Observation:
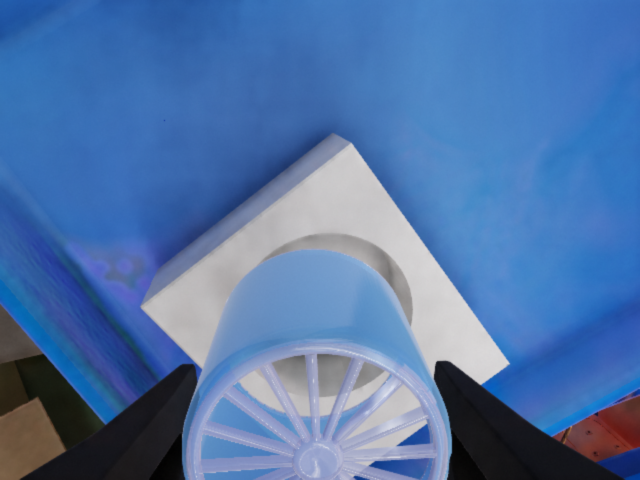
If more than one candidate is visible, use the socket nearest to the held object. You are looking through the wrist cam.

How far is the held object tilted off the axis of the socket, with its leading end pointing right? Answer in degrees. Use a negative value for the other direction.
5

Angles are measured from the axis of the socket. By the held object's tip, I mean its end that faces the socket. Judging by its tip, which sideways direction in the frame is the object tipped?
Right

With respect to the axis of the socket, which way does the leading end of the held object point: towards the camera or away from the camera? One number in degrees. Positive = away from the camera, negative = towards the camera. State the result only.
3

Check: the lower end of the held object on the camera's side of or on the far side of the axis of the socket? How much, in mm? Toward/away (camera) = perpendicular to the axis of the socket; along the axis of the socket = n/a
camera's side, 5.7 mm

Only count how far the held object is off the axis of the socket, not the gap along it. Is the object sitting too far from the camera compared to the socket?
No
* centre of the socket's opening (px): (326, 319)
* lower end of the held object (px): (312, 338)
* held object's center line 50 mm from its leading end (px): (317, 447)
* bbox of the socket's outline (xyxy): [235, 232, 412, 397]
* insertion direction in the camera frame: [-0.14, -0.29, 0.95]
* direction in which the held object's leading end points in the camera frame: [-0.03, -0.26, 0.97]
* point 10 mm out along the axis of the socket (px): (330, 332)

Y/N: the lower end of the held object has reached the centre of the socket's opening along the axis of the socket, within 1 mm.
no
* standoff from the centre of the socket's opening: 20.6 mm
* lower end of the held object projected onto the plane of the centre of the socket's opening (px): (305, 309)
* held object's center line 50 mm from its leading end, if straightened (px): (343, 452)
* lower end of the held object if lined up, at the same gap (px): (336, 348)
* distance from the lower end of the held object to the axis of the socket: 8.1 mm
